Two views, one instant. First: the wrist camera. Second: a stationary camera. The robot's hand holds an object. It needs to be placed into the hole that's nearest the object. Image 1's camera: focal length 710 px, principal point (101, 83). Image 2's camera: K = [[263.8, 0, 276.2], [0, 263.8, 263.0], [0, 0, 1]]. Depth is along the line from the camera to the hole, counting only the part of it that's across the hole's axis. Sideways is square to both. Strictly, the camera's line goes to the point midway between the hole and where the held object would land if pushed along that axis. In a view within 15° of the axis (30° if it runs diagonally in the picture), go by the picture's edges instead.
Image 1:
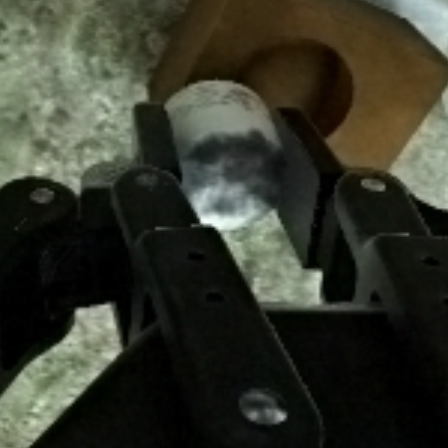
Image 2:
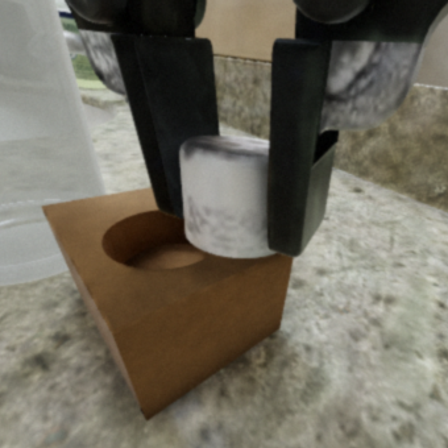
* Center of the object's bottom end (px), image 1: (212, 130)
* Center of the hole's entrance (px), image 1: (288, 96)
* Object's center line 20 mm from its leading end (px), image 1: (225, 180)
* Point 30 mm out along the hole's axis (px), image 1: (318, 161)
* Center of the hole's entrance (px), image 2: (167, 234)
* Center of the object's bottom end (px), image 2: (240, 231)
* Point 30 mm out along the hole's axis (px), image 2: (149, 112)
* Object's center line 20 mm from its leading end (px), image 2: (243, 154)
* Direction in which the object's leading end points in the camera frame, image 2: [-0.11, 0.84, 0.52]
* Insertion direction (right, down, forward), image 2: [-0.12, 0.80, 0.59]
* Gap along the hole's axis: 3.6 mm
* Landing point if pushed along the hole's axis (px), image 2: (239, 242)
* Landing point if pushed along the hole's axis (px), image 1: (210, 123)
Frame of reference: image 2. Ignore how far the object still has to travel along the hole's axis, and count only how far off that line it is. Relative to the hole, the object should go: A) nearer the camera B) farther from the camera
B
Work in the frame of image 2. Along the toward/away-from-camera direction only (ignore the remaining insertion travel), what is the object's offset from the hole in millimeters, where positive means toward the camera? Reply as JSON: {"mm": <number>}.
{"mm": 5.2}
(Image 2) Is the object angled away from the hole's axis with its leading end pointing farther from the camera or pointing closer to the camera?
Closer
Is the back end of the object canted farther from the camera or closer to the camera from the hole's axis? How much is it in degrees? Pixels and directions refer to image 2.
Farther, 5°
